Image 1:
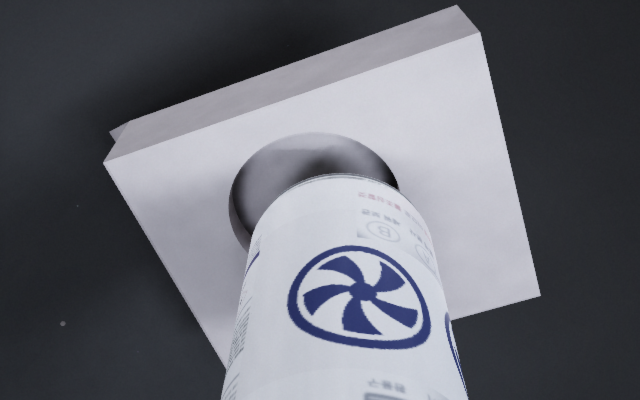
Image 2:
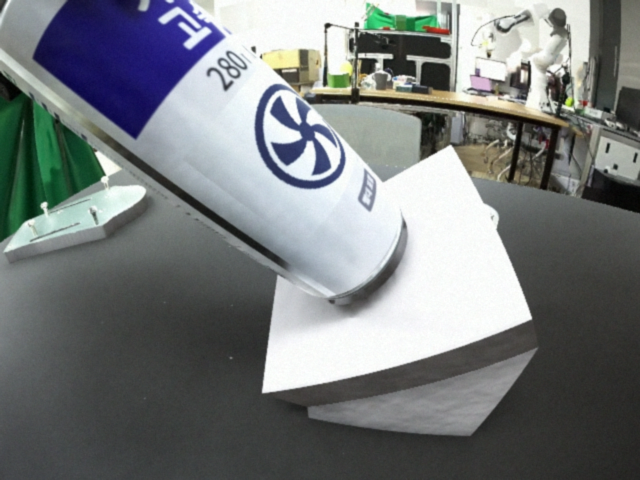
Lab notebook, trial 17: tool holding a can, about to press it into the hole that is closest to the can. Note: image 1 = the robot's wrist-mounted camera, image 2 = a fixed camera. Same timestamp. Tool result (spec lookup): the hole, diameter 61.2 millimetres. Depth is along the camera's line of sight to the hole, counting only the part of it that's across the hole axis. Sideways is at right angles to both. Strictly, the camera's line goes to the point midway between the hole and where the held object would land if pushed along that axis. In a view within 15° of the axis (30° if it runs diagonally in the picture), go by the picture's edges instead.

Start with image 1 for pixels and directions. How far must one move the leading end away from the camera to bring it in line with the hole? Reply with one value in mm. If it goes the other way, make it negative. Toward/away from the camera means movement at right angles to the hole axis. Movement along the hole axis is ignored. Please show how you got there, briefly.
Image 1: leading end at [340, 247], hole at [315, 211]
Image 2: leading end at [349, 243], hole at [355, 251]
Let g be the gap along the axis, d the offset away from image 1's camera, and s the offset to the right in image 1
s ≈ 8.3 mm
In image 1 it looks 12.2 mm out along the axis: 0.52 g + 0.85 d - 0.03 s = 12.2
In image 2 it looks 4.5 mm out along the axis: 0.77 g - 0.42 d - 0.48 s = 4.5
Solving: g = 14.3 mm, d = 5.9 mm
Answer: -5.9

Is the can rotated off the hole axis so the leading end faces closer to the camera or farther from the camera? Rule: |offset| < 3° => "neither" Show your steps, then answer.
If it were straight, the can would be seen about 35° from end-on
It's seen about 36° from end-on
Its rear end leans 36 - 35 = 1° farther from the camera, so its leading end points closer to the camera
Answer: neither

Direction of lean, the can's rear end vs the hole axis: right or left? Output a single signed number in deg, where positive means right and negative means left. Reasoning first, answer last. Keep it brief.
Leading end at [340, 247]
50 mm back along its center line: [342, 355]
If it were straight, that would be at [348, 352]
The difference has a component of 5.5 px left
At about 3.7 px/mm, that's 5.5 / 3.7 = 1.5 mm
Its rear end leans asin(1.5 / 50) = 2° that way, so its leading end points right
Answer: -2

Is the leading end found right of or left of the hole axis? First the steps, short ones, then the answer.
Leading end at [340, 247], hole at [315, 211]
Gap along the axis ≈ 14.3 mm
Pushed straight in, it lands at [339, 224]
Its miss has a component of 23.4 px right
Scale that way ≈ 2.81 px/mm
Offset = 23.4 / 2.81 = 8.3 mm
Answer: right
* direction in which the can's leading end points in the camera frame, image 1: [0.02, -0.52, 0.85]
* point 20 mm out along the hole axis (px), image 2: [332, 229]
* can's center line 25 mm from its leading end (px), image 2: [314, 212]
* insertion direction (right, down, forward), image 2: [0.64, 0.54, 0.55]
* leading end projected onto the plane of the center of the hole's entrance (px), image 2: [366, 258]
